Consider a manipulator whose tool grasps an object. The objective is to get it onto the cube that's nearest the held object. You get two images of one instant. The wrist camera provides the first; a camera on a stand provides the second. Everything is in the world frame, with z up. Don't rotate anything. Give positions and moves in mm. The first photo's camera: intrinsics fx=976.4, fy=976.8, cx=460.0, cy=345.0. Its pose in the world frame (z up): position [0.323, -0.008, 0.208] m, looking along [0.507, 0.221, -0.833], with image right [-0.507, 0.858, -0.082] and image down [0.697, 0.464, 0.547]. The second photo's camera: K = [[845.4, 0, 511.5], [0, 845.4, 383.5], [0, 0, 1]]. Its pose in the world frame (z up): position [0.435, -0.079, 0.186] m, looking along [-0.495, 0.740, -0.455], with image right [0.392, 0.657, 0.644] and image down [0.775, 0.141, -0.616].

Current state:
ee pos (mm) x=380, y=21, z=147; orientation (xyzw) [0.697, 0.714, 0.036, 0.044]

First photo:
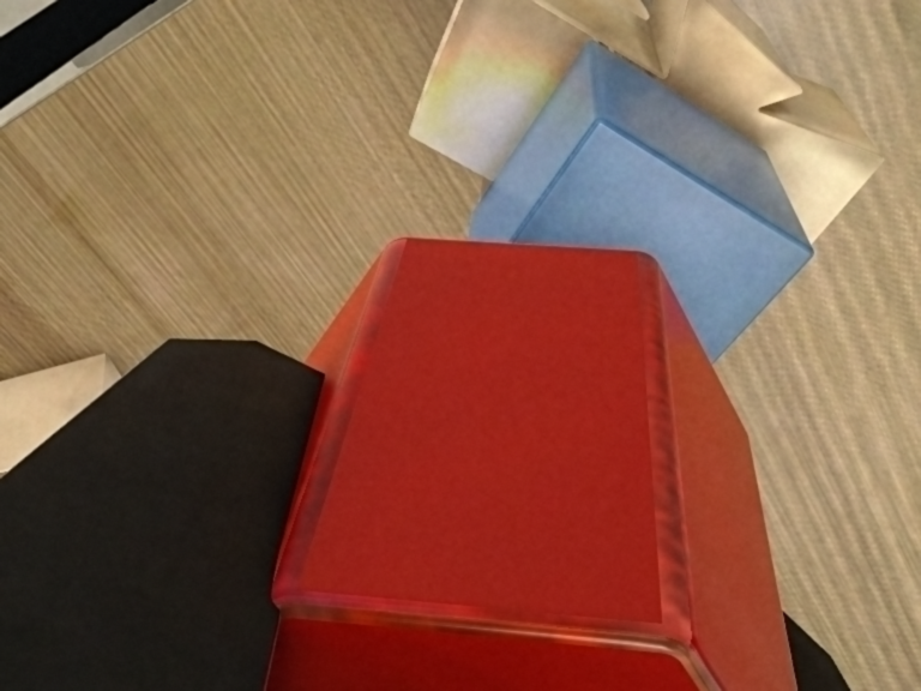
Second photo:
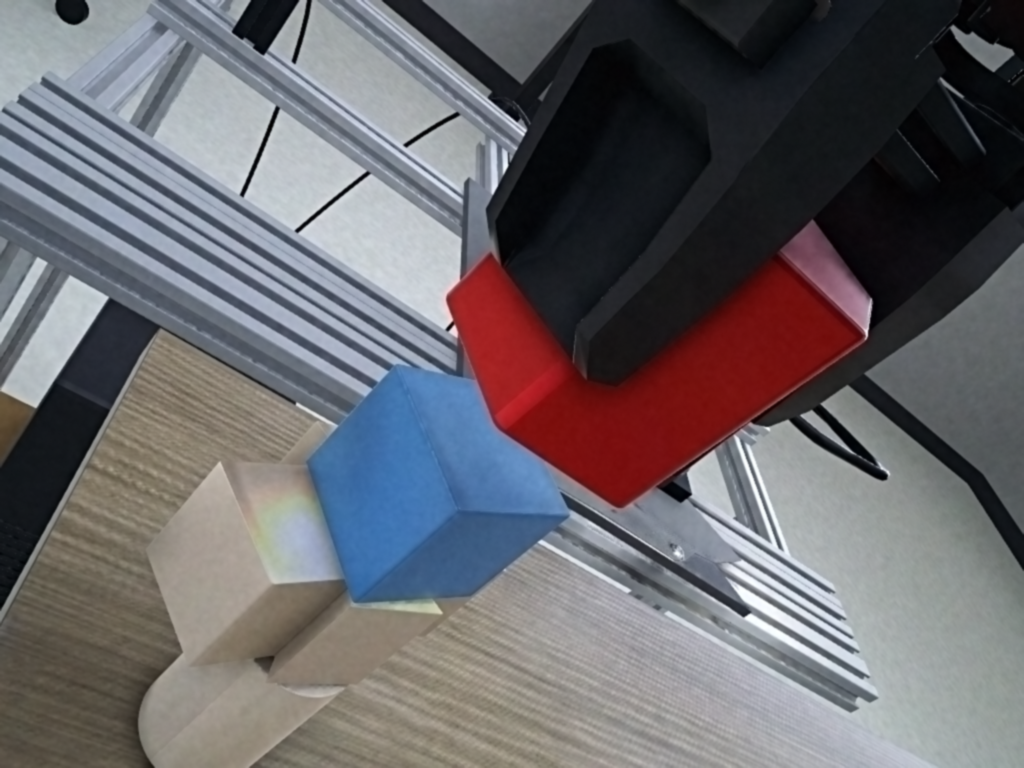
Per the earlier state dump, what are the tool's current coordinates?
x=380, y=21, z=147

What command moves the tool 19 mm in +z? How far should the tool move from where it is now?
x=0, y=0, z=19

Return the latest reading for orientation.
[0.697, 0.714, 0.036, 0.044]
